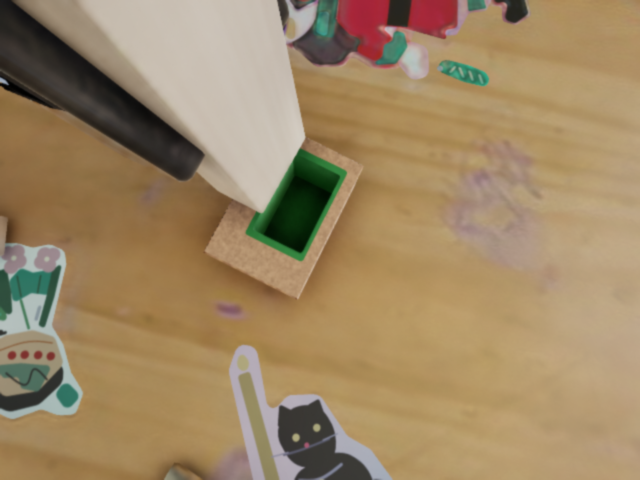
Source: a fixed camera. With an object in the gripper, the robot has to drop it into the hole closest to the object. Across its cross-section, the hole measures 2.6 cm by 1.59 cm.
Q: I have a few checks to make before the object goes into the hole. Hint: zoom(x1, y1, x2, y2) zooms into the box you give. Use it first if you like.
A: zoom(130, 0, 460, 330)
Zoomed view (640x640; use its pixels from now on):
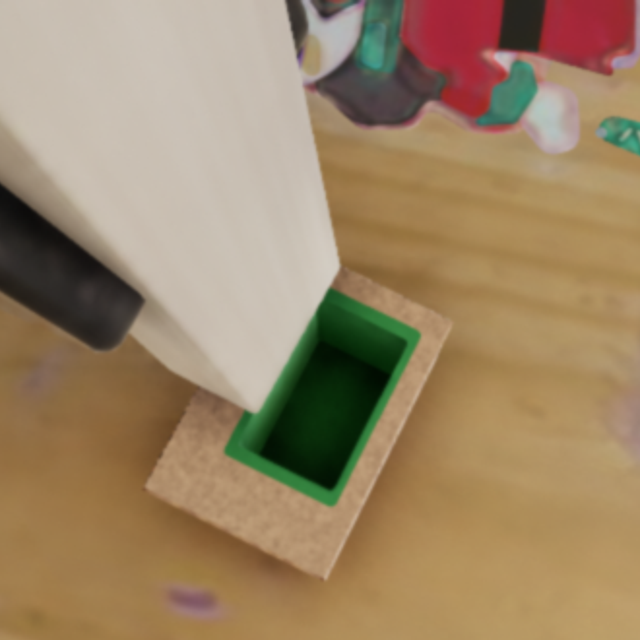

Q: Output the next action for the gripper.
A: Swing the object's top 4.8 degrees to the right and 2.9 degrees toward the viewer, pivoting on its leading end. Move the object 7 mm to the right and 11 mm toward the viewer. Then slide it straight in.

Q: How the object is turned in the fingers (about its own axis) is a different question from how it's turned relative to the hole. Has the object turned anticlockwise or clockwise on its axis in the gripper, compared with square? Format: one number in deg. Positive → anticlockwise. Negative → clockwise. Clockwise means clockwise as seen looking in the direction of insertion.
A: -1.0

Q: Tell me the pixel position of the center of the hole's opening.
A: [324, 392]

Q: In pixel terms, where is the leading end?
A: [255, 318]

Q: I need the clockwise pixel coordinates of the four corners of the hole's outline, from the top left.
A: [316, 295], [409, 341], [332, 492], [236, 444]

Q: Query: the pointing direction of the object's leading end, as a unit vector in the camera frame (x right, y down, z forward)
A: [0.05, 0.16, 0.99]

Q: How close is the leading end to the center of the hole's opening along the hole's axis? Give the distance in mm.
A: Unclear when looking along the axis: probably 1 to 12 mm. A side view would help.

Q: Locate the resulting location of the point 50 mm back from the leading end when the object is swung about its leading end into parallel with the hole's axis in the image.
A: [177, 88]

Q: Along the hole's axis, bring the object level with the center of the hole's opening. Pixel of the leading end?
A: [261, 334]
